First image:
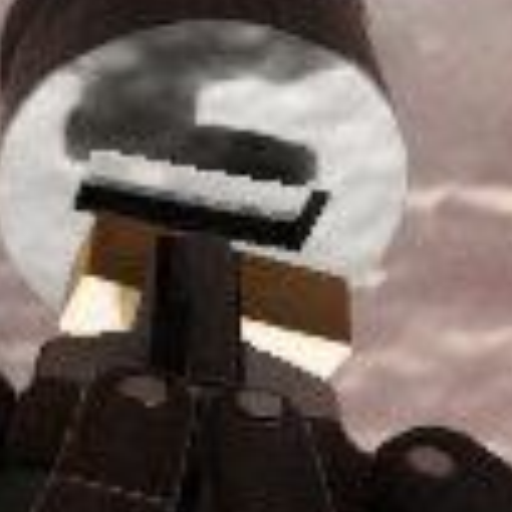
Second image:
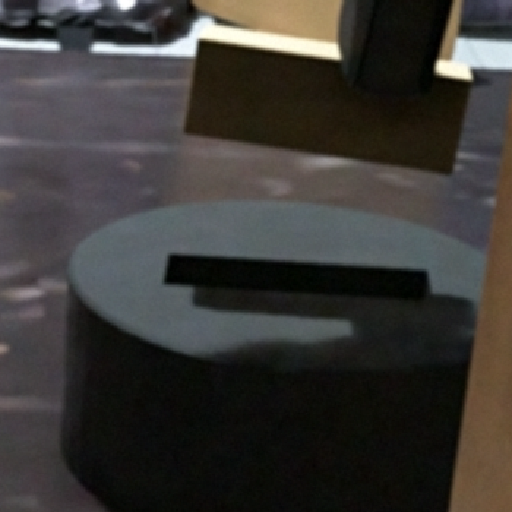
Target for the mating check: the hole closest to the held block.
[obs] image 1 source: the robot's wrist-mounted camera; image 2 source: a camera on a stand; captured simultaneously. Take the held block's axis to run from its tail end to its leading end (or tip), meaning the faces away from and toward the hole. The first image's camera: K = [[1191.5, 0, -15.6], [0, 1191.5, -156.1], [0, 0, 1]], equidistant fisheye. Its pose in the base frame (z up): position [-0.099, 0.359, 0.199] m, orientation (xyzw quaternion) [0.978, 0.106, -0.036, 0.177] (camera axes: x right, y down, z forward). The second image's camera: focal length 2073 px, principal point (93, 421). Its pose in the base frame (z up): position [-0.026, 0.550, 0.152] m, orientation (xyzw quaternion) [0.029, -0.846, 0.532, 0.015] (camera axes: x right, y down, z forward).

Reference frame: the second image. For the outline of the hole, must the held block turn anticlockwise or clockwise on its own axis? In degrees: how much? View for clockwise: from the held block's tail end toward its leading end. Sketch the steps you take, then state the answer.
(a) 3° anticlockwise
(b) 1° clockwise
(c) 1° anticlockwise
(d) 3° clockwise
Across its leading end, its midline runs from (184, 125) to (452, 167)
Matched to the hole, that would run from (184, 127) to (451, 165)
So it's rolled about 3° clockwise
So: a
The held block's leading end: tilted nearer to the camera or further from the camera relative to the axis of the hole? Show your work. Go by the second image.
If it were straight, the held block would be seen about 72° from end-on
It's seen about 78° from end-on
Its tail end leans 78 - 72 = 6° further from the camera, so its leading end points nearer to the camera
So: nearer
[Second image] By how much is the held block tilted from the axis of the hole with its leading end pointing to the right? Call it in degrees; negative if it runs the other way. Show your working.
Leading end at (318, 146)
10 mm back along its center line: (329, 82)
If it were straight, that would be at (325, 83)
The difference has a component of 4.8 px to the right
At about 6.63 px/mm, that's 4.8 / 6.63 = 0.7 mm
Its tail end leans asin(0.7 / 10) = 4° that way, so its leading end points to the left
So: -4
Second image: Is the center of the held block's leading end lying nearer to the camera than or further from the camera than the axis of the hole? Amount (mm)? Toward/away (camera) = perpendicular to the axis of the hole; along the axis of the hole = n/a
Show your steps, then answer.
The second image: leading end at (318, 146), hole at (297, 277)
The first image: leading end at (210, 271), hole at (201, 202)
Let g be the gap along the axis, d the offset away from the second image's camera, and s the offset to the right in the second image
s ≈ 1.1 mm
In the second image it looks 20.2 mm out along the axis: 0.93 g + 0.36 d = 20.2
In the first image it looks 11.0 mm out along the axis: 0.6 g + 0.72 d - 0.35 s = 11.0
Solving: g = 23.0 mm, d = -3.4 mm
So: nearer, 3.4 mm
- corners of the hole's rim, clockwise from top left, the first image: (90, 145), (331, 192), (305, 253), (71, 209)
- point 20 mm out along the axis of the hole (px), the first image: (207, 276)
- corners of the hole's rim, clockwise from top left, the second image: (162, 252), (427, 269), (437, 302), (162, 284)
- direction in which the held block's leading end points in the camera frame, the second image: [-0.14, 0.93, 0.34]
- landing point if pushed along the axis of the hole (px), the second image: (303, 285)
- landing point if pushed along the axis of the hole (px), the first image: (204, 185)
